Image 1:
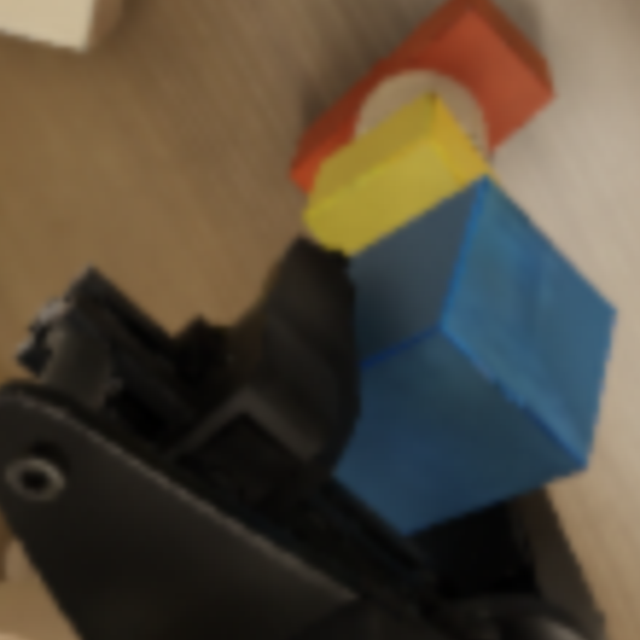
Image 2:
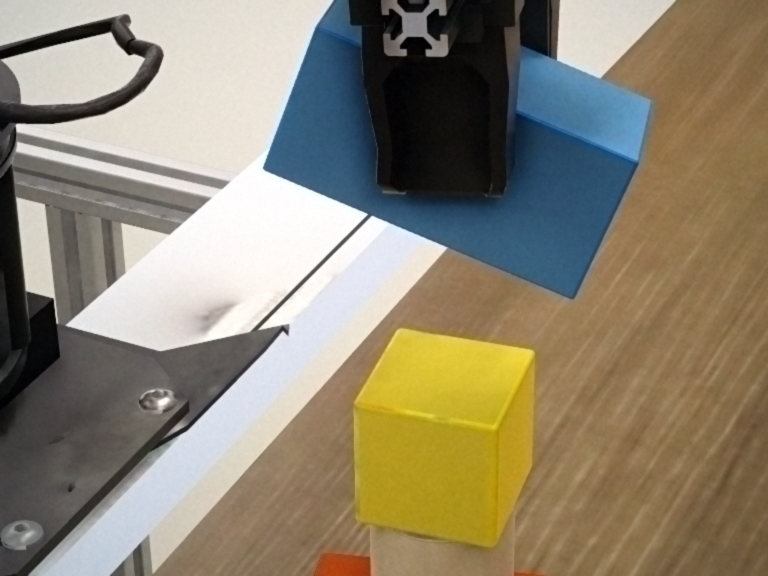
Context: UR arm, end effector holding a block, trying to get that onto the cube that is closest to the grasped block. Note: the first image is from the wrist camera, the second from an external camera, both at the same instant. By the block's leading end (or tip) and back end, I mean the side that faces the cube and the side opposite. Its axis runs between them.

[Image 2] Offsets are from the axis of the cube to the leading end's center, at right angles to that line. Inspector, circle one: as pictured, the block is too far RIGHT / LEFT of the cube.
Left

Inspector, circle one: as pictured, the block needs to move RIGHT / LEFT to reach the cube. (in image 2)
Right

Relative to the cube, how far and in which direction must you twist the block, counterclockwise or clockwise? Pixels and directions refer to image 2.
Twist it 5° clockwise.

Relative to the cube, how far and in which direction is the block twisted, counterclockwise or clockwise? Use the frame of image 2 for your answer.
It's twisted 5° counterclockwise.

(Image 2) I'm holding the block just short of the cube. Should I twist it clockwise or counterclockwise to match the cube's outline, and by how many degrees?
Clockwise, 5 degrees.

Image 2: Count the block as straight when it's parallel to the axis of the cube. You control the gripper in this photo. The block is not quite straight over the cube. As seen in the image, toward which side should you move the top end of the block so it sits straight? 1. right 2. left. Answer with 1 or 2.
2

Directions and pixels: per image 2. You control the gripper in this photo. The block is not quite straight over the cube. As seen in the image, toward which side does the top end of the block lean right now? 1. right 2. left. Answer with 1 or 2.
1

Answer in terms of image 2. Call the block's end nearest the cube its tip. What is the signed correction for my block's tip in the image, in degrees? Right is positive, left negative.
20°
